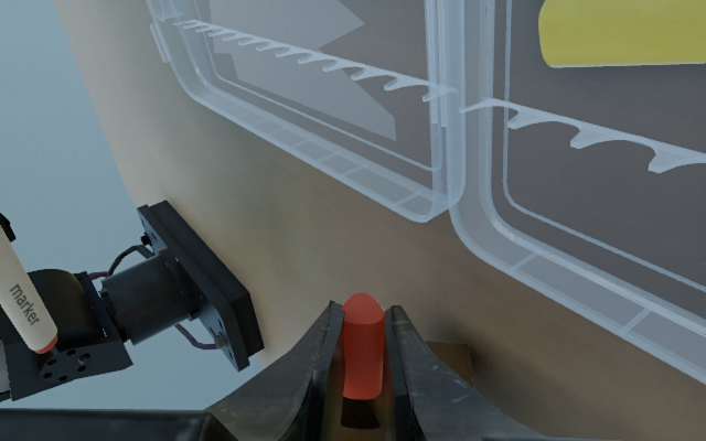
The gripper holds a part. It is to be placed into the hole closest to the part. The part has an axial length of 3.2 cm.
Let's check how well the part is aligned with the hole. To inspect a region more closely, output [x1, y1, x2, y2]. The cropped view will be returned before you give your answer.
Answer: [240, 221, 460, 441]
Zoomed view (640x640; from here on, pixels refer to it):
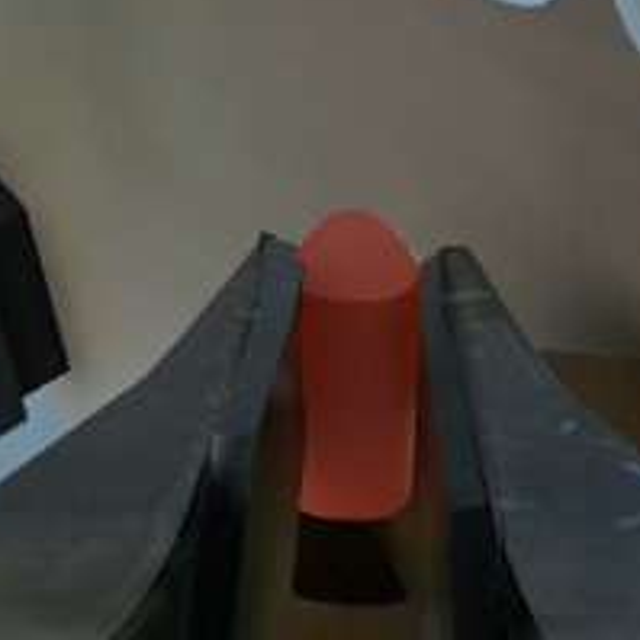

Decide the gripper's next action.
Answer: Swing the part's tail end 7° right and 10° to the near side, pivoting on its leading end. Move the part 3.1 mm to the near side. Then push it straight in.
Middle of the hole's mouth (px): [349, 528]
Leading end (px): [348, 472]
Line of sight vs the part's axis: 35°
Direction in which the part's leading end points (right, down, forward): [0.00, 0.79, 0.61]

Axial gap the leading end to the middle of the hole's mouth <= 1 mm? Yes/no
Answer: No
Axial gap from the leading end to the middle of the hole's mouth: 6.3 mm
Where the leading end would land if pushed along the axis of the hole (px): [343, 497]
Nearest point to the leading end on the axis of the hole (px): [355, 503]
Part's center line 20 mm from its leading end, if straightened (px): [370, 382]
